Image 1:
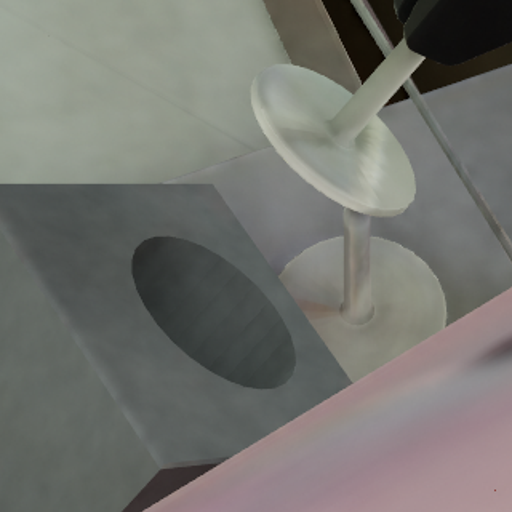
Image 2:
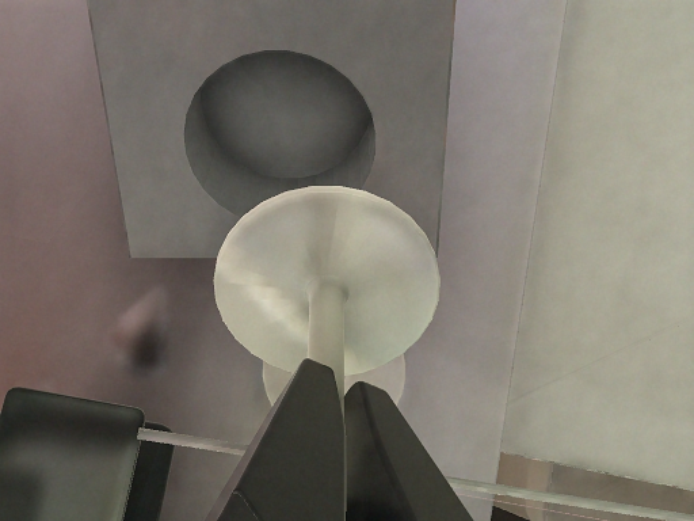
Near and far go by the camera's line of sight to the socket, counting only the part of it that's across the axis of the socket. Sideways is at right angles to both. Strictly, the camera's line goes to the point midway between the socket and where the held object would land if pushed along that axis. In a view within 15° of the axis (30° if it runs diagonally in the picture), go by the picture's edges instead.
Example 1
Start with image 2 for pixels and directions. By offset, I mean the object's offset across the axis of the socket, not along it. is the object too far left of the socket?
no
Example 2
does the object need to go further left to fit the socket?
yes
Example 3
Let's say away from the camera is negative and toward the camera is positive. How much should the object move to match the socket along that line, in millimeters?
+7 mm
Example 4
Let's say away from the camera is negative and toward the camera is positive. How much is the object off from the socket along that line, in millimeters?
-7 mm
